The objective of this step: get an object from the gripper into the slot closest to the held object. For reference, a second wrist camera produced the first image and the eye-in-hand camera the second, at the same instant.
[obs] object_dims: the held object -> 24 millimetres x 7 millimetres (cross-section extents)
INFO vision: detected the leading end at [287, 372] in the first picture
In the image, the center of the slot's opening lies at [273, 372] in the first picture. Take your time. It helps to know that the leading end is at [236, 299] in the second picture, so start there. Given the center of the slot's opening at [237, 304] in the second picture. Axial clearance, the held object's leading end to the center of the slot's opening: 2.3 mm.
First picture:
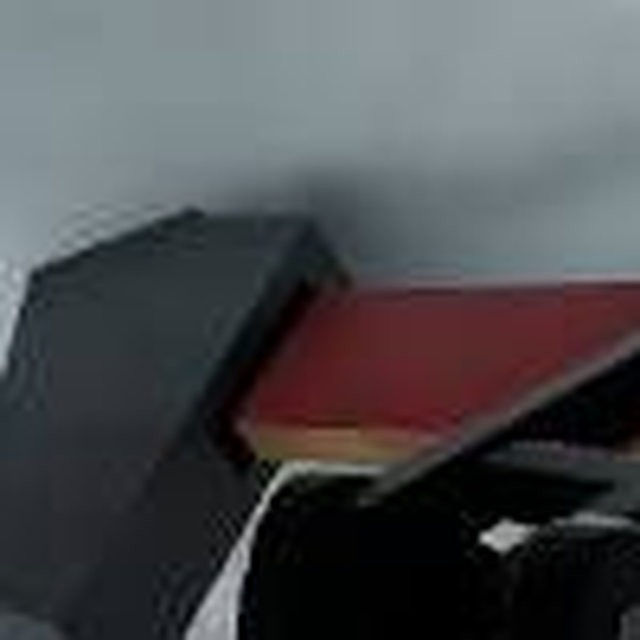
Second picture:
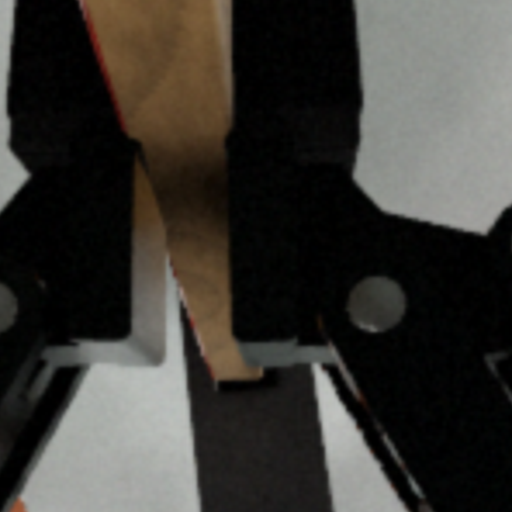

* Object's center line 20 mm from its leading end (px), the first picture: [419, 374]
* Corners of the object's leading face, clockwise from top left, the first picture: [317, 287], [340, 328], [255, 462], [228, 420]
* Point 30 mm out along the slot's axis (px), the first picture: [472, 391]
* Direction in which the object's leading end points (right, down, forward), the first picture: [-0.71, 0.14, 0.69]
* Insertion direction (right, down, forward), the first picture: [-0.69, 0.08, 0.72]
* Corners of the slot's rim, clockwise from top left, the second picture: [197, 223], [258, 216], [280, 386], [216, 394]
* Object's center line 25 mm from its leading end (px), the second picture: [227, 245]
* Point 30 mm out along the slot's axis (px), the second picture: [232, 253]
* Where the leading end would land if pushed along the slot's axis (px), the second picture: [237, 302]
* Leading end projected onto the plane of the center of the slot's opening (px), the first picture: [273, 370]
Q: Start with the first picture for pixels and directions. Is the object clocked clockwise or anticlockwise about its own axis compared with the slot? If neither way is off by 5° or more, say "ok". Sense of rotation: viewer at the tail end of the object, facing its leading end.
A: Clockwise
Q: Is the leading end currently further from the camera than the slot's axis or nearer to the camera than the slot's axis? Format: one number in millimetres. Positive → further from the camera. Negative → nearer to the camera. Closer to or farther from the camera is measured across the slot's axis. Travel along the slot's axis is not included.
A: 0.1
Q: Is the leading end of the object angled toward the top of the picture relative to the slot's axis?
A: No
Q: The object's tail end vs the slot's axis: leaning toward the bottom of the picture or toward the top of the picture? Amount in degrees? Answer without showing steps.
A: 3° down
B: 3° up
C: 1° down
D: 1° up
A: B
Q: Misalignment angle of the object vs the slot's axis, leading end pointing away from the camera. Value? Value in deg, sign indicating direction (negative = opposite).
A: -1
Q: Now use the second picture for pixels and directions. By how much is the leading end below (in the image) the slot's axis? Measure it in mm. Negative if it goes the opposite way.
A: -0.3
